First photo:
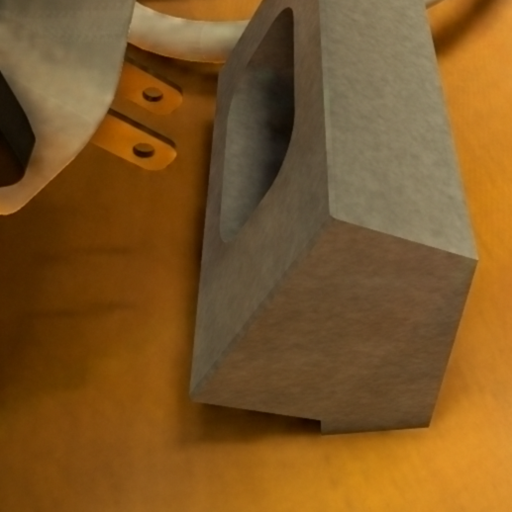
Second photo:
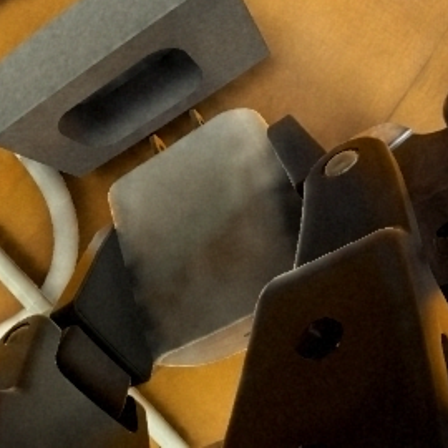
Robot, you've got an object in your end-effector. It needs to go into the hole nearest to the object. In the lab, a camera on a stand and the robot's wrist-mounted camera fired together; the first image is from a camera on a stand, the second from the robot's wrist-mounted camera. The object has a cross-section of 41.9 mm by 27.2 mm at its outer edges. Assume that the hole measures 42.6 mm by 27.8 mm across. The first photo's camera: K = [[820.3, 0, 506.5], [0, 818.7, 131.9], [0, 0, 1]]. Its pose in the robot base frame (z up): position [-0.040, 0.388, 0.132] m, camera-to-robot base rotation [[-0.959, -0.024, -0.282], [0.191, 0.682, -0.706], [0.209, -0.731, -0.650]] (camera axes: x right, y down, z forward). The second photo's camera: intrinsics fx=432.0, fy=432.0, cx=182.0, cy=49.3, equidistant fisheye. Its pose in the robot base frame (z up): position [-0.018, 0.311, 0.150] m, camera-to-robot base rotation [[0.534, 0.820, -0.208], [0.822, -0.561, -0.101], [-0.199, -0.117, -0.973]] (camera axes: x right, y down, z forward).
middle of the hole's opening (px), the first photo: [257, 118]
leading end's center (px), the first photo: [173, 131]
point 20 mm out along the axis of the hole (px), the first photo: [137, 77]
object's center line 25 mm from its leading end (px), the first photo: [15, 47]
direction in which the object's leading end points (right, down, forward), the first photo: [0.62, 0.47, 0.63]
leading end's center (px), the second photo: [175, 126]
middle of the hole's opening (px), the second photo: [131, 102]
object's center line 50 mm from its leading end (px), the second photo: [248, 294]
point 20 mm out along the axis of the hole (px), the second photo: [158, 161]
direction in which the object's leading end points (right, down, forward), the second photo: [-0.30, -0.56, 0.77]
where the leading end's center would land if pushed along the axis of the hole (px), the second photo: [157, 89]
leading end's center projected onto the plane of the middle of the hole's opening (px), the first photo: [251, 156]

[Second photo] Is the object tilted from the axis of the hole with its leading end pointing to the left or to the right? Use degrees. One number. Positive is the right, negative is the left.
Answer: 3

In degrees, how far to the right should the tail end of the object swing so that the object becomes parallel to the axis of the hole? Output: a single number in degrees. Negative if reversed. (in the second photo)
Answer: 3

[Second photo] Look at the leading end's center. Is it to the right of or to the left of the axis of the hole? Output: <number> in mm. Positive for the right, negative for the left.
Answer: 8

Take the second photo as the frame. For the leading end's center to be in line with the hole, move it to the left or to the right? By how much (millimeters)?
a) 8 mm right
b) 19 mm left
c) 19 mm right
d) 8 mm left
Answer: d

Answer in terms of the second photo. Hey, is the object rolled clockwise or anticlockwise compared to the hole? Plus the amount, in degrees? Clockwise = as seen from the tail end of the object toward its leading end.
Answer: 0°

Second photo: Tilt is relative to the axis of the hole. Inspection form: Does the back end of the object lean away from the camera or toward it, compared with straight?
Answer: The back end leans 14° toward the camera.

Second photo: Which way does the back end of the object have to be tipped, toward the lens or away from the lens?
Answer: Away from the lens

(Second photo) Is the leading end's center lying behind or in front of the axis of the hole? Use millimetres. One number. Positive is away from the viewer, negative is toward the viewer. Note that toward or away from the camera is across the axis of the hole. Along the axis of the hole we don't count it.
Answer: -1

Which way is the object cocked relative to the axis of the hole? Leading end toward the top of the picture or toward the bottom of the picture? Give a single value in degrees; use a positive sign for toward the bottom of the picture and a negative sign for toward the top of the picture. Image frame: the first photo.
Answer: 11

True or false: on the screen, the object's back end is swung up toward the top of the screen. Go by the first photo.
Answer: True

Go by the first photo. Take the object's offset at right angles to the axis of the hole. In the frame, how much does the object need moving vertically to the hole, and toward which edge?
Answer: 6 mm, toward the top edge

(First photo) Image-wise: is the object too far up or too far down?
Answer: Too far down
